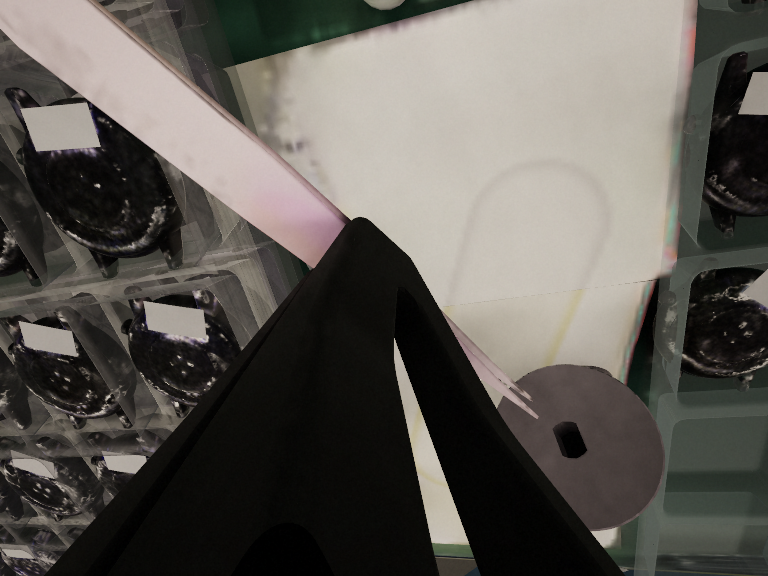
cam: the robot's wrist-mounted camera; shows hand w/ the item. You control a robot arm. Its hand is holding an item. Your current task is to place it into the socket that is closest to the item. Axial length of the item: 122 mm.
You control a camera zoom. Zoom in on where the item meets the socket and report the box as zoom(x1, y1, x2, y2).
zoom(430, 350, 600, 520)
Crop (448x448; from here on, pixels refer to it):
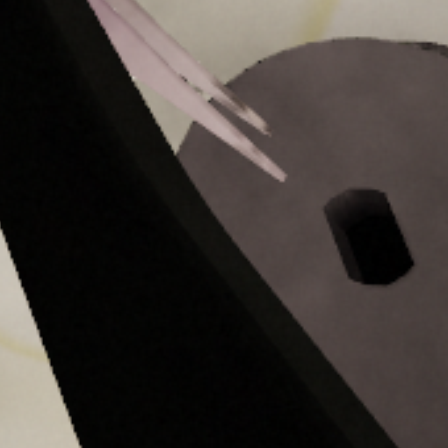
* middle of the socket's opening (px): [367, 236]
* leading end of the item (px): [275, 153]
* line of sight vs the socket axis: 9 degrees
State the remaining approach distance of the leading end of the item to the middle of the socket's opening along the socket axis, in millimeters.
Hard to tell from nearly end-on: roughly 7 to 21 mm. A side view would settle it.
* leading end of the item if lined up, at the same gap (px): [346, 210]
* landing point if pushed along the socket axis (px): [302, 183]
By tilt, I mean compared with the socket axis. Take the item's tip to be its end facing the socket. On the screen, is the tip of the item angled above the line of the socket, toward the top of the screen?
No
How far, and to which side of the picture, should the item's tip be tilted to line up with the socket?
15° to the left
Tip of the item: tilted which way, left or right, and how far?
15° to the right
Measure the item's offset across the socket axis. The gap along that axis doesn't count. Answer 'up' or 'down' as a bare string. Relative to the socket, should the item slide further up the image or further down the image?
down
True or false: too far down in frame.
False
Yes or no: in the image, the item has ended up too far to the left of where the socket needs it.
Yes
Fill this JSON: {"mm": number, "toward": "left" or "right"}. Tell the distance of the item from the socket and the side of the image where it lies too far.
{"mm": 5, "toward": "left"}
